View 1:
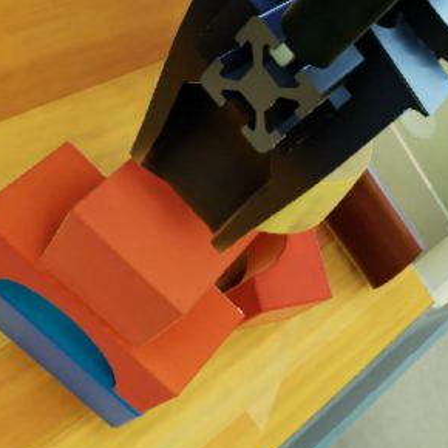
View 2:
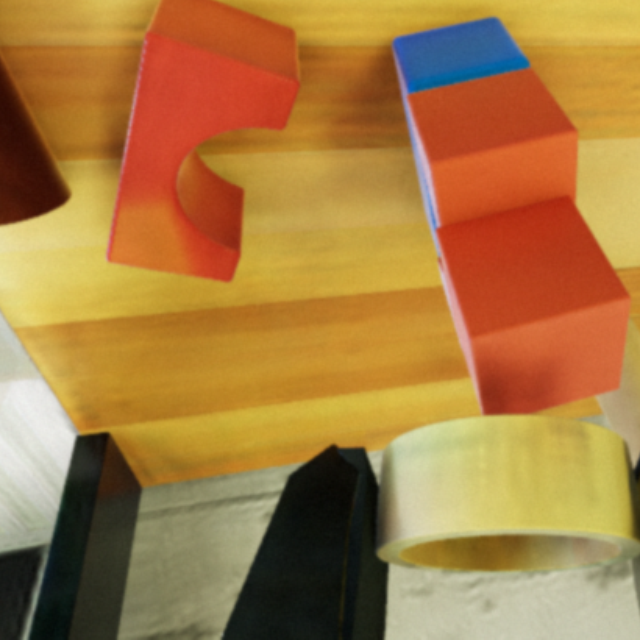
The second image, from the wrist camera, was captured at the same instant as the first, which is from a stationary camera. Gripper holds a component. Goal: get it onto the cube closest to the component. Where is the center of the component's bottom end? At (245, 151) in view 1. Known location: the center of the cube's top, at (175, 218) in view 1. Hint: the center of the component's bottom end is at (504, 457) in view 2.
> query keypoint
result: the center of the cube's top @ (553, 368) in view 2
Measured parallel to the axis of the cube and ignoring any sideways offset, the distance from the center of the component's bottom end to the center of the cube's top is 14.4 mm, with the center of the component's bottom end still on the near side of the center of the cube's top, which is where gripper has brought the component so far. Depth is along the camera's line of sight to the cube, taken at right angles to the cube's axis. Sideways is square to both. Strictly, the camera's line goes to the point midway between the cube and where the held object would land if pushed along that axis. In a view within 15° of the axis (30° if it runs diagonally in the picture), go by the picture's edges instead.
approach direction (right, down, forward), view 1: [-0.55, 0.22, 0.81]
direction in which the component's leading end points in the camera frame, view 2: [-0.01, -0.82, 0.58]
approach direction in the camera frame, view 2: [-0.23, -0.67, 0.71]
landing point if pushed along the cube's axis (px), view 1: (215, 181)
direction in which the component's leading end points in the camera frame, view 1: [-0.53, 0.49, 0.69]
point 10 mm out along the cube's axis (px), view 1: (193, 199)
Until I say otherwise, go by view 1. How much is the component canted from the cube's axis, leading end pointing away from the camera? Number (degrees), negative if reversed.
-14.2
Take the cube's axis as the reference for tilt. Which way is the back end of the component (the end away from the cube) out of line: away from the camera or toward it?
Away from the camera
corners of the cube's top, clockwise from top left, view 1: (68, 208), (166, 125), (264, 227), (184, 317)
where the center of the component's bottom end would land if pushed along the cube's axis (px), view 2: (482, 387)
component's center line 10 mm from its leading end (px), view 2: (507, 521)
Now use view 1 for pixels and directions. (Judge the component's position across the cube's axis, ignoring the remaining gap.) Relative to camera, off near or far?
Far
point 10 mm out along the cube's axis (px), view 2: (573, 414)
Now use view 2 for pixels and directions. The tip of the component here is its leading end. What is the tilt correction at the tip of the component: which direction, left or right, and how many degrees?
Left, 15.3°
